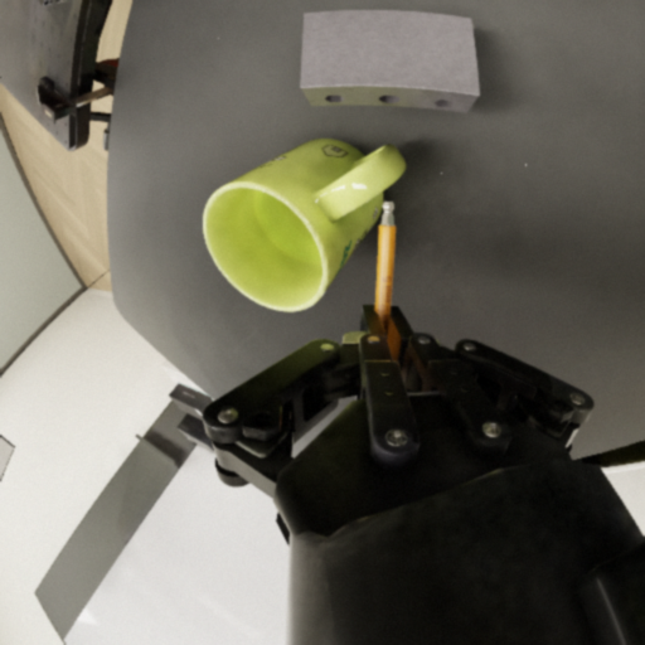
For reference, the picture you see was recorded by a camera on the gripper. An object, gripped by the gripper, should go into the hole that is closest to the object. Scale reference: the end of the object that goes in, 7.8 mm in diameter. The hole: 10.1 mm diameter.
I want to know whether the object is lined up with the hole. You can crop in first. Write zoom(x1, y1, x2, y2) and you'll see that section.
zoom(240, 60, 490, 310)
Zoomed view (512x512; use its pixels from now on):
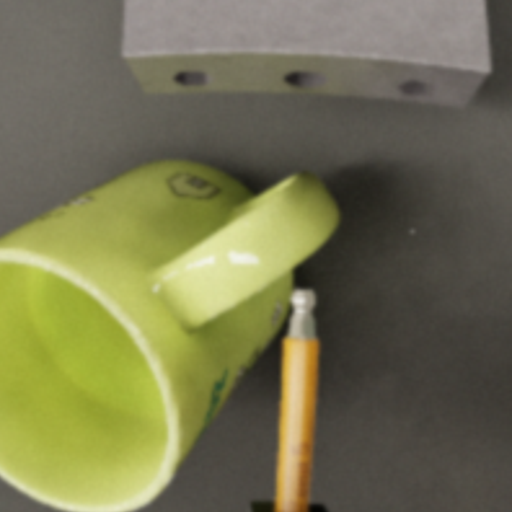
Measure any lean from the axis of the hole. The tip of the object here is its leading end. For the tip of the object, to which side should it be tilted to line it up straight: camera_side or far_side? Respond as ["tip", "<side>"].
["tip", "far_side"]
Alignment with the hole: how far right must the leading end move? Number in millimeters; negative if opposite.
0.1
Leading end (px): (303, 289)
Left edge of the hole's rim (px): (283, 79)
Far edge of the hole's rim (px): (306, 87)
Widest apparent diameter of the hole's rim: 44 px
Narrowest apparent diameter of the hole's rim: 16 px
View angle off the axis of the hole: 66.7 deg
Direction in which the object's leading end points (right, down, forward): [0.00, -0.93, -0.37]
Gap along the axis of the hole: 51.1 mm
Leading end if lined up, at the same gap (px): (303, 290)
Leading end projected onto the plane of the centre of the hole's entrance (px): (305, 77)
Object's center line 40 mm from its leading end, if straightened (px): (295, 467)
